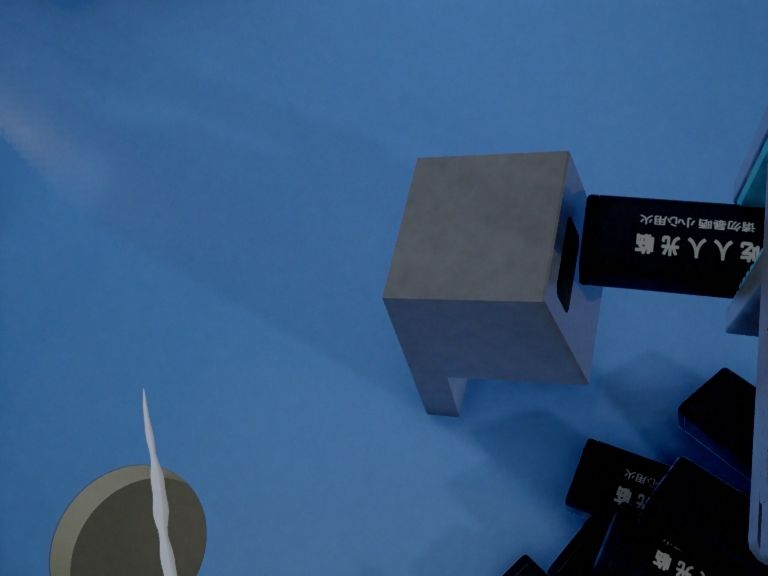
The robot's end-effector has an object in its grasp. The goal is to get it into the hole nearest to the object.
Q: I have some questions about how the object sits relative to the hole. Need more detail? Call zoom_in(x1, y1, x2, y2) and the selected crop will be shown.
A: zoom_in(508, 140, 768, 400)
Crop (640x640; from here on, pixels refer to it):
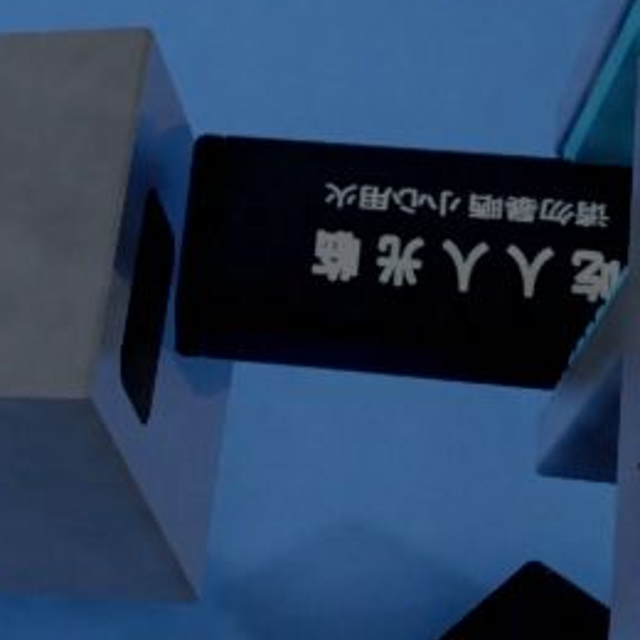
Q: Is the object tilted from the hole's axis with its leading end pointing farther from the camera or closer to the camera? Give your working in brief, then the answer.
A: If it were straight, the object would be seen about 75° from end-on
It's seen about 87° from end-on
Its back end leans 87 - 75 = 12° farther from the camera, so its leading end points closer to the camera
=> closer
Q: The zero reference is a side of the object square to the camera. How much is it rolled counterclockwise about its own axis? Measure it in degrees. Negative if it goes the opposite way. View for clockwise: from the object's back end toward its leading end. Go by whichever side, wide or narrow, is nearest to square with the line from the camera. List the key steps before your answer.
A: Across its leading end, its midline runs from (171, 337) to (195, 153)
Square to the camera, that would run from (173, 349) to (193, 136)
So it's rolled about 30° clockwise
=> -30
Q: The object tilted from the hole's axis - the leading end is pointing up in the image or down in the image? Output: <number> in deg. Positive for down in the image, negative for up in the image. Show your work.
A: Leading end at (183, 243)
30 mm back along its center line: (518, 270)
If it were straight, that would be at (519, 241)
The difference has a component of 28.6 px down in the image
At about 11.17 px/mm, that's 28.6 / 11.17 = 2.6 mm
Its back end leans asin(2.6 / 30) = 5° that way, so its leading end points up in the image
=> -5
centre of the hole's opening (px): (148, 306)
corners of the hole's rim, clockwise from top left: (149, 176), (177, 242), (147, 435), (116, 375)
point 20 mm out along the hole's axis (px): (366, 307)
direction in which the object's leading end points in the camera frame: [-0.96, -0.10, 0.25]
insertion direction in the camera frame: [-0.90, -0.02, 0.44]
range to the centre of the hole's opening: 22.5 cm
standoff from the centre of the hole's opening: 2.8 mm
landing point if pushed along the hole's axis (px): (154, 243)
